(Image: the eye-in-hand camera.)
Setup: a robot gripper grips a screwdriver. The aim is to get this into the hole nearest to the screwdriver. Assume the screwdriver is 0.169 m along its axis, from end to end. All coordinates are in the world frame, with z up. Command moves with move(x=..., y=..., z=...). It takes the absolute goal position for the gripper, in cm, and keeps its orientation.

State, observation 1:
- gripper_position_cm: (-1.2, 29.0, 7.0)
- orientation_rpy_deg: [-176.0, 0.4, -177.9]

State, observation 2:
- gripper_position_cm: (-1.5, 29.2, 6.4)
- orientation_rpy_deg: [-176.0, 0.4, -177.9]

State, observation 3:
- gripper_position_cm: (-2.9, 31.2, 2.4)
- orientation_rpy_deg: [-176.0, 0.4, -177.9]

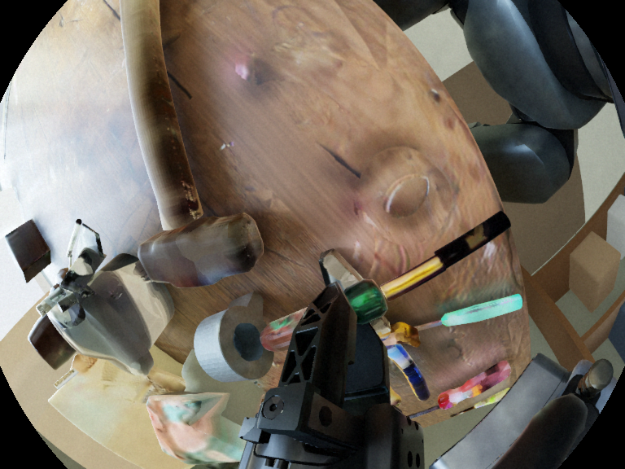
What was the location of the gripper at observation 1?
(-1.2, 29.0, 7.0)
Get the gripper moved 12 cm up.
move(x=-2.9, y=31.2, z=14.4)
